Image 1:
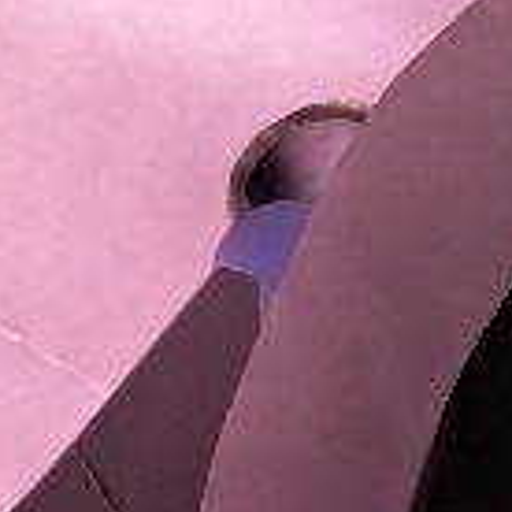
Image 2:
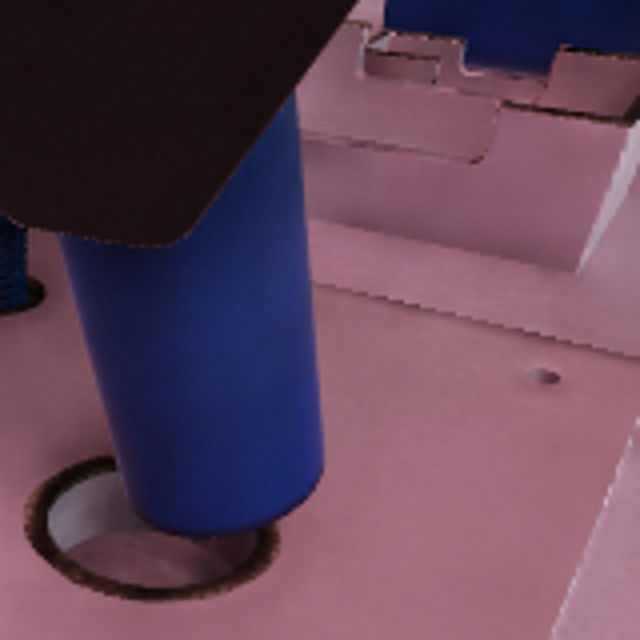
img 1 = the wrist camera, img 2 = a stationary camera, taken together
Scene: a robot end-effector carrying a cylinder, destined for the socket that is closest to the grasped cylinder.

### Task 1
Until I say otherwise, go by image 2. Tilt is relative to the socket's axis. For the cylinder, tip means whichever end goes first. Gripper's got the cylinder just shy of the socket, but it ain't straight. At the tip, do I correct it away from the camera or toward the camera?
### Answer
Toward
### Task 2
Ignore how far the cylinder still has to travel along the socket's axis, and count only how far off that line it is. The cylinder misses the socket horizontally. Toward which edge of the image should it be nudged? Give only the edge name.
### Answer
left
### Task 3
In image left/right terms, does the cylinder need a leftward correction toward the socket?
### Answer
Yes
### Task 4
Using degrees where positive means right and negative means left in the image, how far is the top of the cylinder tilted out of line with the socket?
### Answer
-14°
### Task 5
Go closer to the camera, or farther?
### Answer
Farther.
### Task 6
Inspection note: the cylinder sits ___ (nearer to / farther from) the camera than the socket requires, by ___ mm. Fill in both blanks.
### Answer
Nearer to, 4.4 mm
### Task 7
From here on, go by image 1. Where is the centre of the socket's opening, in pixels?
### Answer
(329, 195)
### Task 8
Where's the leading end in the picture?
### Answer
(286, 274)
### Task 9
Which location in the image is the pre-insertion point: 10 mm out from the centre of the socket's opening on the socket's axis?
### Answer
(345, 248)
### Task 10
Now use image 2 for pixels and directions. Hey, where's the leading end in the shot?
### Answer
(222, 473)
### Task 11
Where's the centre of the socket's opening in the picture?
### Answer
(152, 520)
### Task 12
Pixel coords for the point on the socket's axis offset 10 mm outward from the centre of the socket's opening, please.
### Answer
(163, 422)
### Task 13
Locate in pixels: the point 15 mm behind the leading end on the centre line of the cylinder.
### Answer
(194, 311)
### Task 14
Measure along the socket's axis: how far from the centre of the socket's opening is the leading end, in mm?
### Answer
8.6 mm
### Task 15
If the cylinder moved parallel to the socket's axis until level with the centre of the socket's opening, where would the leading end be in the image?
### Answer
(208, 557)
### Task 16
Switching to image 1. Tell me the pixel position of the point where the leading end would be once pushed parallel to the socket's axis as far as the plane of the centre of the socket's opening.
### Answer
(275, 228)
